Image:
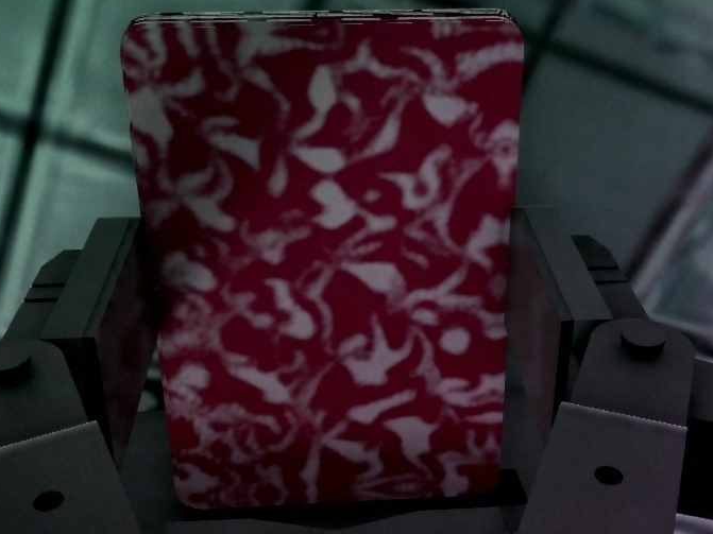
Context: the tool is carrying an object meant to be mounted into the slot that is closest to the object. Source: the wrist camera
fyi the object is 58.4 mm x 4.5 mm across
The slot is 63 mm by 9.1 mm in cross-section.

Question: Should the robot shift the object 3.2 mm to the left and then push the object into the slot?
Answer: Not yet. That move goes the wrong way. Swing the object's back end 4° toward the viewer, pivoting on its leading end. Move the object 3.2 mm to the right. Then guide it straight in.
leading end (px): (338, 494)
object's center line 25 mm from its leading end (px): (335, 382)
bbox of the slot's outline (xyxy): [181, 468, 529, 526]
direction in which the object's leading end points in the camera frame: [0.00, 0.90, 0.44]
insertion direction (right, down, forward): [0.00, 0.87, 0.50]

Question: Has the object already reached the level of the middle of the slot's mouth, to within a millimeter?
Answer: yes
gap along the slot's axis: 0.9 mm
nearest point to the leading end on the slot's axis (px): (356, 493)
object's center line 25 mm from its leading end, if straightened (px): (335, 388)
